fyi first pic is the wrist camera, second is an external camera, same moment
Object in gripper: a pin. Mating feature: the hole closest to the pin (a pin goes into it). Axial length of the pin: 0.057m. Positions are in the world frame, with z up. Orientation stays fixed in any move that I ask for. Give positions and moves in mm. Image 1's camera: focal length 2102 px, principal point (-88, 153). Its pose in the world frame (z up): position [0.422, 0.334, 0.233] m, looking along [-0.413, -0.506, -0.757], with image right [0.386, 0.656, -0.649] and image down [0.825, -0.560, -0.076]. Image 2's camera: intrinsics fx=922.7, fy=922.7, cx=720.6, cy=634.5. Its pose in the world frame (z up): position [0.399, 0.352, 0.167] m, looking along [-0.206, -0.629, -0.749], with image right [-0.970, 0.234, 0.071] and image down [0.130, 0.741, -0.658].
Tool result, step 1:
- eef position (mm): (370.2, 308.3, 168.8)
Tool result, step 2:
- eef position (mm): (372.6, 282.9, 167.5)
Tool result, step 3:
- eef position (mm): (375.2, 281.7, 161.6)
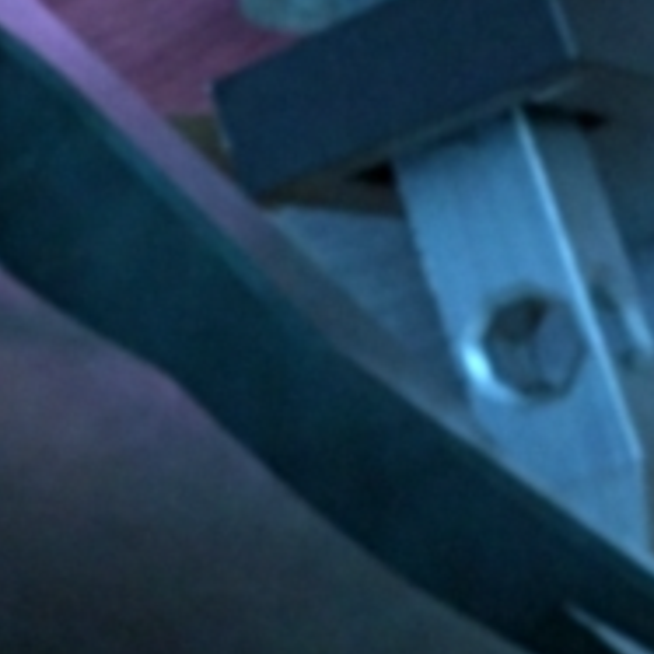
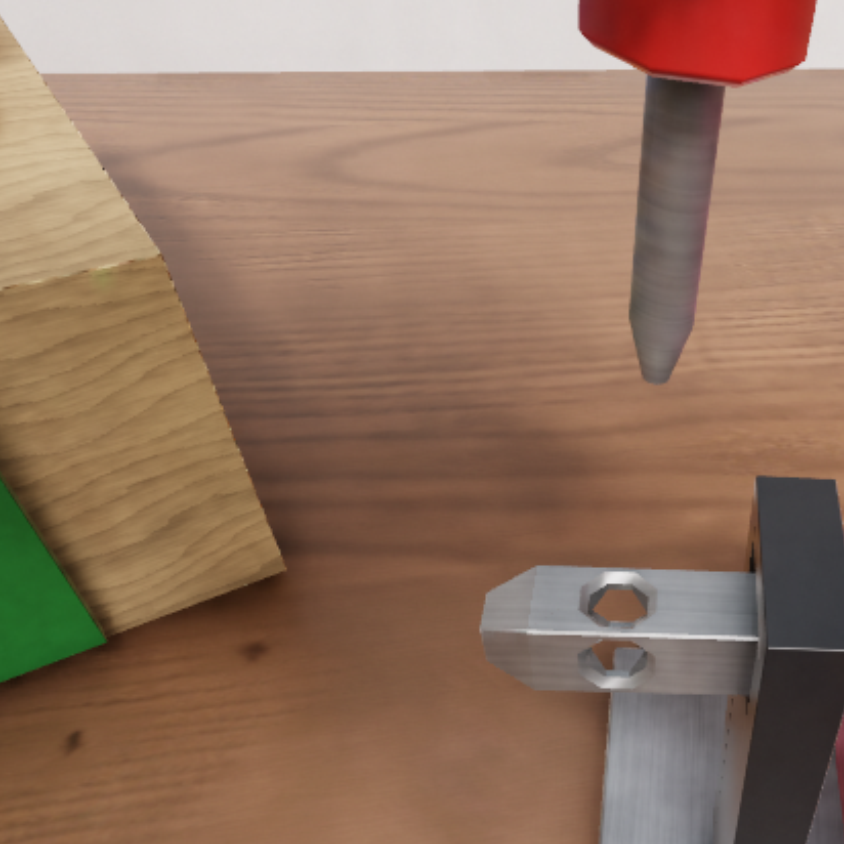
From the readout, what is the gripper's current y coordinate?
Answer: 281.7 mm

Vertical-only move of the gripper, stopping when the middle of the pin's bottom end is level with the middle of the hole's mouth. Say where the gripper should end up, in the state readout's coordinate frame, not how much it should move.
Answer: (375.2, 281.7, 130.0)

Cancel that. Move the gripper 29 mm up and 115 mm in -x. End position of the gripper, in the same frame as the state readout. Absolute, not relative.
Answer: (260.2, 281.7, 190.6)

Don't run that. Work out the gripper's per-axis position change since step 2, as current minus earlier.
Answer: (2.6, -1.2, -5.9)
